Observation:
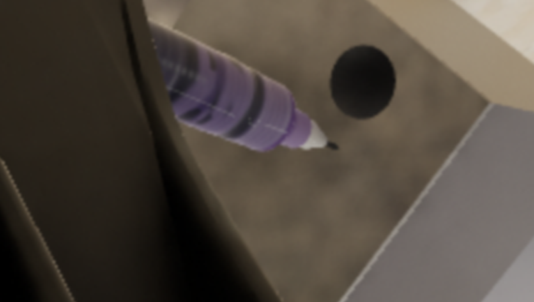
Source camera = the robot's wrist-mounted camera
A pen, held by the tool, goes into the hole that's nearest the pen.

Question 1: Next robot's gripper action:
Swing the pen's tail end 11° down in the image and 8° towards the camera, pivoting on its leading end. Shift the pen 10 mm up in the image and 1 mm towards the camera. Then slide it straight in.
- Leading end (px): [338, 148]
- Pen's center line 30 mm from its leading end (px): [190, 82]
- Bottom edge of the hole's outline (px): [357, 119]
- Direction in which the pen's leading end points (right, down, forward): [0.72, 0.36, 0.60]
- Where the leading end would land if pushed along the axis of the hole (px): [346, 149]
